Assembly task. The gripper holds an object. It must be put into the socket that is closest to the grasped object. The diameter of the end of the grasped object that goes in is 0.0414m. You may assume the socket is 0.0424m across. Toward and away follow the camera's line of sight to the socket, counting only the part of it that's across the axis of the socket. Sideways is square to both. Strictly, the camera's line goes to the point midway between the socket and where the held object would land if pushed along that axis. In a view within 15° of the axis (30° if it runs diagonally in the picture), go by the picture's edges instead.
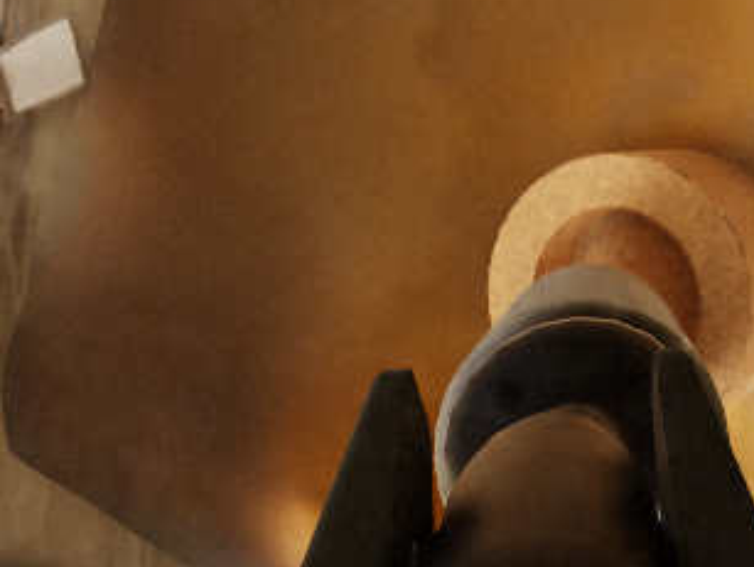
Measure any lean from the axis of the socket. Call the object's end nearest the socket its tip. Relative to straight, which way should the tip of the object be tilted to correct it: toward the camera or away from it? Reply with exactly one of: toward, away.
toward

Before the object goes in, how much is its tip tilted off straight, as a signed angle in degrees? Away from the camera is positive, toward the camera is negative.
+26°

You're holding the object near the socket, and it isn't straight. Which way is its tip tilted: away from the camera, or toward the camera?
away

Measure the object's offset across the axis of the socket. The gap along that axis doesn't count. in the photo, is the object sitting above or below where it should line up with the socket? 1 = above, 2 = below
2
